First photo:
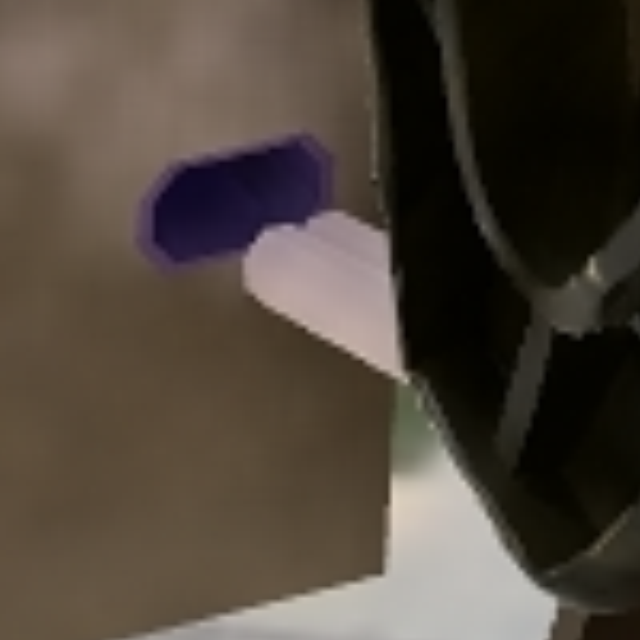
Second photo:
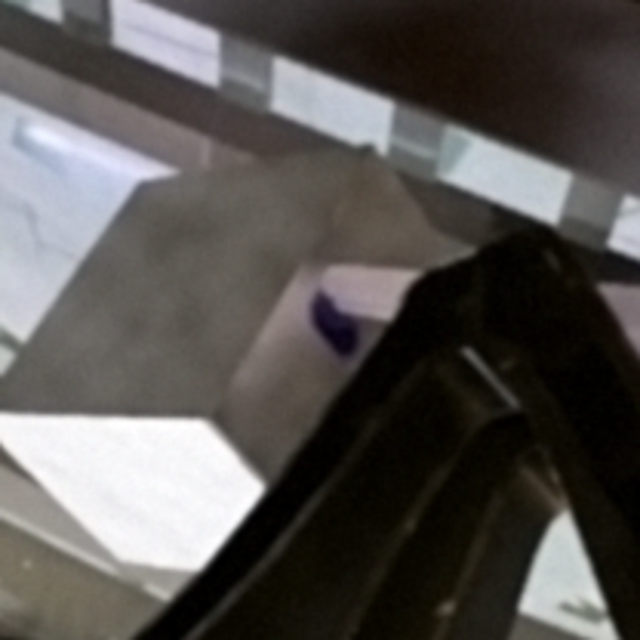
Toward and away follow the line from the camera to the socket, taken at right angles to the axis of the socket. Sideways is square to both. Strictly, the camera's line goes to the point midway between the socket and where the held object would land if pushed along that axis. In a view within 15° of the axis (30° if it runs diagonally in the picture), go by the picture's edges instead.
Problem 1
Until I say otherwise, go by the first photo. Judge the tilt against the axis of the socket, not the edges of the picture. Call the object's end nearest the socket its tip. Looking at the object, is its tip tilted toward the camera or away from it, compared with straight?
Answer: away

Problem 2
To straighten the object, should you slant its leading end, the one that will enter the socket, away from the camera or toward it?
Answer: toward

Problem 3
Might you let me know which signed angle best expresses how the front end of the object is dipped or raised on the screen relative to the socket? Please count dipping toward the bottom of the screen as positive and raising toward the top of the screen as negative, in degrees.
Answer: +9.6°

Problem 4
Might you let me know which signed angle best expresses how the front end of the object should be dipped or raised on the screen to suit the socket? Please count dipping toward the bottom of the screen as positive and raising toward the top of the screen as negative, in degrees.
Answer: -9.6°

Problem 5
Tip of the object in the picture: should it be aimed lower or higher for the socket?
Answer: higher

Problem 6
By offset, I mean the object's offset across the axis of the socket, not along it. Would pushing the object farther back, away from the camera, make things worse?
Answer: Yes
